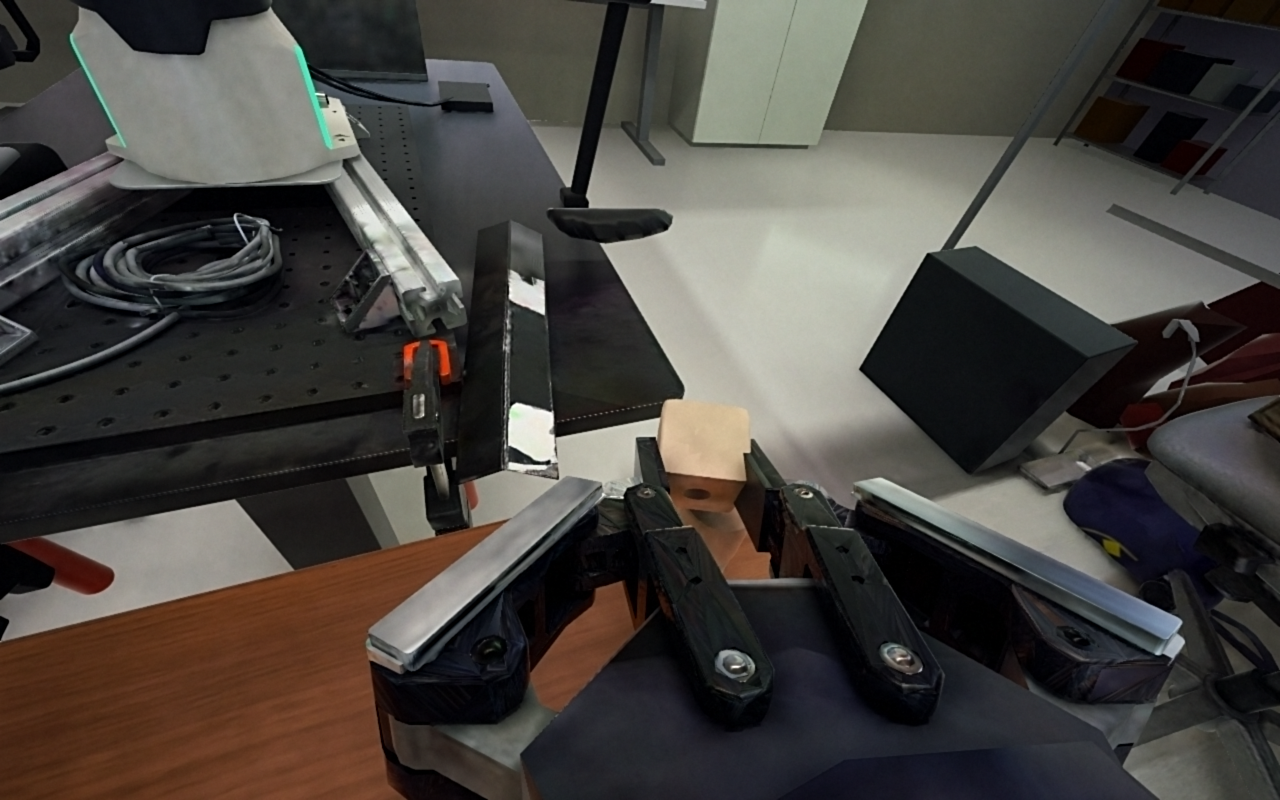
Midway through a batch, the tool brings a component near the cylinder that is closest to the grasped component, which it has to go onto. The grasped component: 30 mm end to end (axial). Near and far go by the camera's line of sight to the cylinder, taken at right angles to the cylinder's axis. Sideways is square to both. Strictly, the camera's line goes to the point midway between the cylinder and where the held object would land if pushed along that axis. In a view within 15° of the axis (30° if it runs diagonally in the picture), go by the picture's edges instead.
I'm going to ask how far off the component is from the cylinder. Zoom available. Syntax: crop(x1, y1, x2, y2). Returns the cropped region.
crop(580, 370, 800, 590)
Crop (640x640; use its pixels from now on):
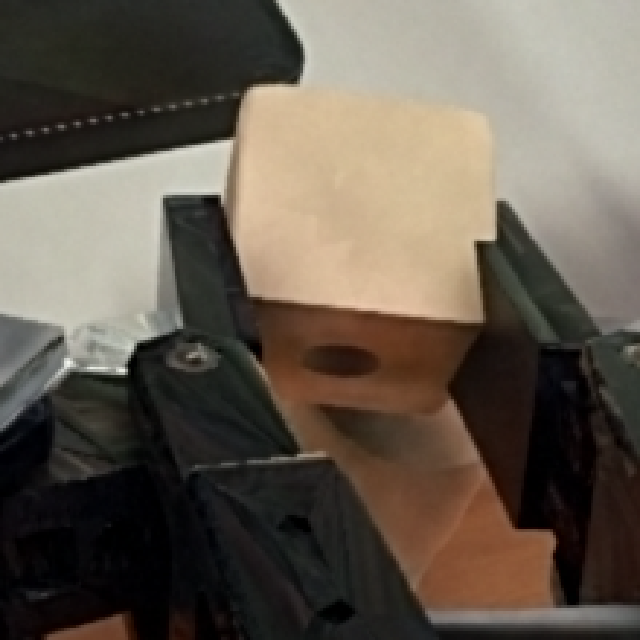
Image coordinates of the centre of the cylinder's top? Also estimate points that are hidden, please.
[411, 370]
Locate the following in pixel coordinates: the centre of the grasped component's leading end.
[326, 303]
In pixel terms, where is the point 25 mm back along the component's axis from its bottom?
[359, 217]
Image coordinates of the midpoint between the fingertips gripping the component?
[327, 269]
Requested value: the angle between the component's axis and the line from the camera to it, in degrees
25 degrees
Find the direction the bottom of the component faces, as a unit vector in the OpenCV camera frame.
[-0.06, 0.53, 0.85]
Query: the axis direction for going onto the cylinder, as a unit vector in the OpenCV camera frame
[-0.12, 0.70, 0.70]
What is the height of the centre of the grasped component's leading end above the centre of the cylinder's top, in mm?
6.5 mm
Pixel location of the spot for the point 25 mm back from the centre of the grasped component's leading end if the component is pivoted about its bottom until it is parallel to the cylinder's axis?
[367, 177]
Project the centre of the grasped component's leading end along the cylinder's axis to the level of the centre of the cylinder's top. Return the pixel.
[316, 332]
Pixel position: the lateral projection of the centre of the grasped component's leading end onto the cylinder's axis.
[423, 342]
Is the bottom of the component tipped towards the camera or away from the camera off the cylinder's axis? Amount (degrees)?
Away, 13 degrees
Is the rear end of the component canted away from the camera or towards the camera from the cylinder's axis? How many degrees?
Towards, 13 degrees
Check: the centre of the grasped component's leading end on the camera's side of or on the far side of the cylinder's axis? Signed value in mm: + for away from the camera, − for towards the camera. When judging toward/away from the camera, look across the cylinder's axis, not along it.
0.0
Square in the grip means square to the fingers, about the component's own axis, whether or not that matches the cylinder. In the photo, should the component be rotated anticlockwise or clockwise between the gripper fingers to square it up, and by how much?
It should be rotated 8° anticlockwise between the fingers.
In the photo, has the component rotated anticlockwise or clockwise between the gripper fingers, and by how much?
It has rotated 8° clockwise between the fingers.
